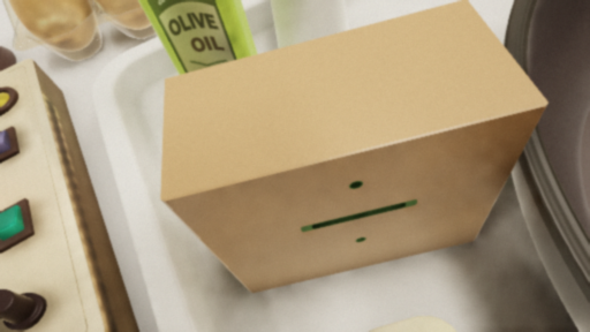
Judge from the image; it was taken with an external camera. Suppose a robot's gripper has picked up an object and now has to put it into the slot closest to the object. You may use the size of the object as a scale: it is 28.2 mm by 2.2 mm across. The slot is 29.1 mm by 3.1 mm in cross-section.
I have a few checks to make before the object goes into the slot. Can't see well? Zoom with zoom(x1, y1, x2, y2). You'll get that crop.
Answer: zoom(290, 132, 490, 332)
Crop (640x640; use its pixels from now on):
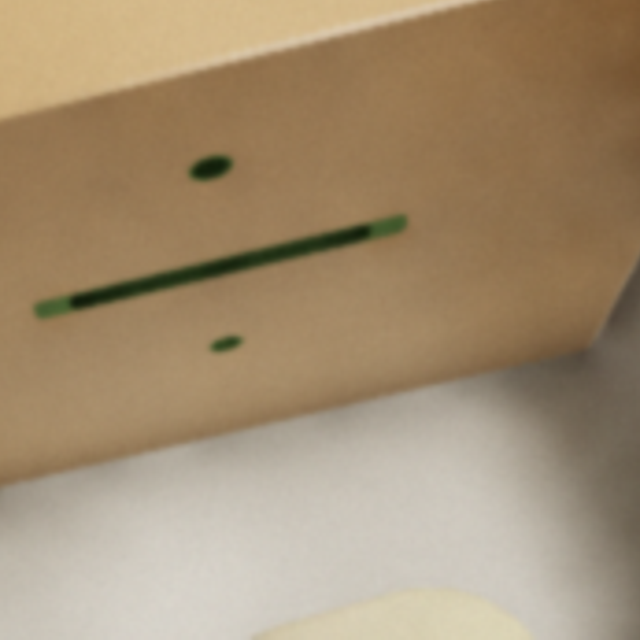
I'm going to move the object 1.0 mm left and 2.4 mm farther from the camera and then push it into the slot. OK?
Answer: No. That move goes the wrong way. Swing the object's rear end 7 degrees farther from the camera, pivoting on its leading end. Twist it 11 degrees clockwise, as seen from its rear end. Move the object 1.0 mm left and 2.4 mm closer to the camera. Then guide it straight in.
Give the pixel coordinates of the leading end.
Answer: (337, 610)
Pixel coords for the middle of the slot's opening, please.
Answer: (219, 267)
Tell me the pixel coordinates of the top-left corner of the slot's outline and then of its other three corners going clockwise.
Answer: (68, 296), (371, 223), (369, 238), (72, 310)
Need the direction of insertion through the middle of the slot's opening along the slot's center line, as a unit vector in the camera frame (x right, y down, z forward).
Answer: [-0.17, -0.80, 0.58]
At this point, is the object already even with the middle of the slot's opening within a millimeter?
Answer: no
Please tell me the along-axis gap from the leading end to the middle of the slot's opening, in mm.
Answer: 31.1
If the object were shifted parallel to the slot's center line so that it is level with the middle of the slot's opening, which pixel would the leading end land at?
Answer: (233, 275)
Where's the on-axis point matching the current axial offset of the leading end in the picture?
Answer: (324, 607)
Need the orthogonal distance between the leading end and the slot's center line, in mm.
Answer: 2.6
